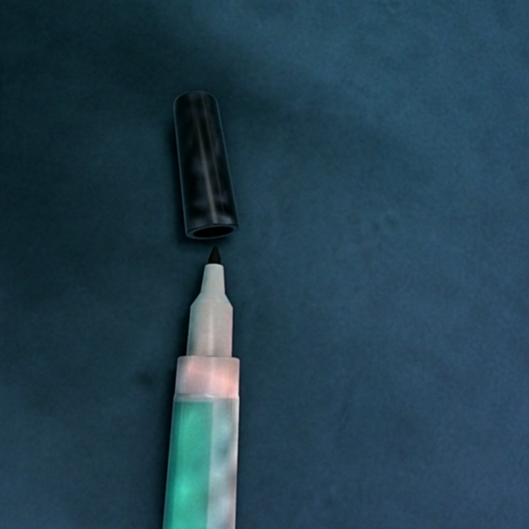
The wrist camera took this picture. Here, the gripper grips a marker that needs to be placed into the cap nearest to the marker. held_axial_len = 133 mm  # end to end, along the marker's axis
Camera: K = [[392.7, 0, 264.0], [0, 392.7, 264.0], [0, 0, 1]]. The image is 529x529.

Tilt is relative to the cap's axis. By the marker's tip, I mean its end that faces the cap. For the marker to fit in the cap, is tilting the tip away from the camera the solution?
No

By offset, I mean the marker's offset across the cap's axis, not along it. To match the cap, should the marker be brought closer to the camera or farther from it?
Farther

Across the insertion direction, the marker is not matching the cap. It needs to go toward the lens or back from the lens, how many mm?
Back from the lens, 2 mm.

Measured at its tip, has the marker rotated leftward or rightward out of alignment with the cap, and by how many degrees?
Rightward, 10°

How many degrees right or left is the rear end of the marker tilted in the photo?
10° left.

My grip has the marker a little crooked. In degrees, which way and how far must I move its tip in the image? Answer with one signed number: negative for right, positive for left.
10°
